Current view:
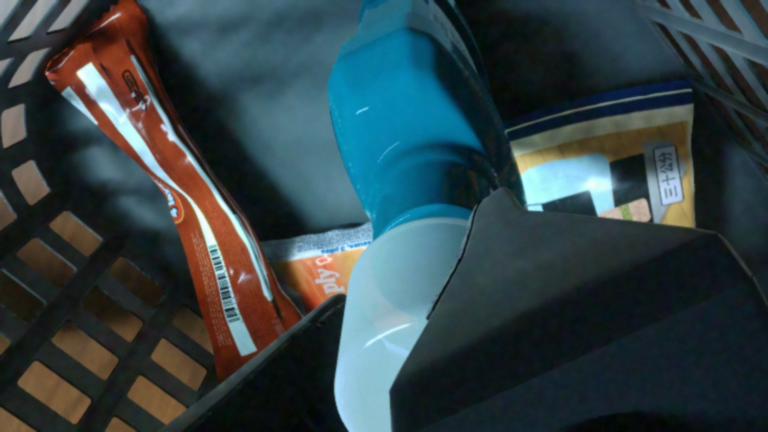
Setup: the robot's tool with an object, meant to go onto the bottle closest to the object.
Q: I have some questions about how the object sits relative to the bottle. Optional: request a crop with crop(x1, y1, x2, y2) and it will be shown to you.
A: crop(290, 110, 600, 420)
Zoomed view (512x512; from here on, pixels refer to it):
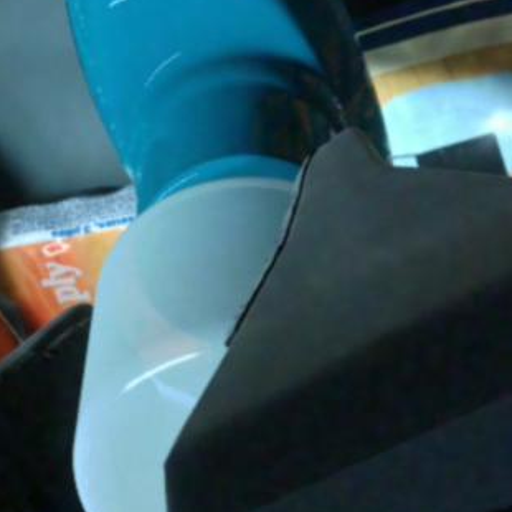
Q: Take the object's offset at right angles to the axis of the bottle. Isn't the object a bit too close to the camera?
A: No
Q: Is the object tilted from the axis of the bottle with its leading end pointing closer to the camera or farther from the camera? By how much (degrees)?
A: Closer, 3°
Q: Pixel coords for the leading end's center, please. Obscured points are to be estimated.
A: (245,302)
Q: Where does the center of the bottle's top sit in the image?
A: (245,261)
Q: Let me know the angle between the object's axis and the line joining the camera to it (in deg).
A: 37°
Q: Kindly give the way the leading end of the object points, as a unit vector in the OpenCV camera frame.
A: [0.03, -0.50, 0.87]
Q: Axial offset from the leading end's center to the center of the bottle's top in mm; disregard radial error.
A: 5 mm
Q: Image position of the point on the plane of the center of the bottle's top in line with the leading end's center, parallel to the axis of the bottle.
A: (244,278)
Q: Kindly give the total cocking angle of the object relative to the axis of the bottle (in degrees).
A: 3°
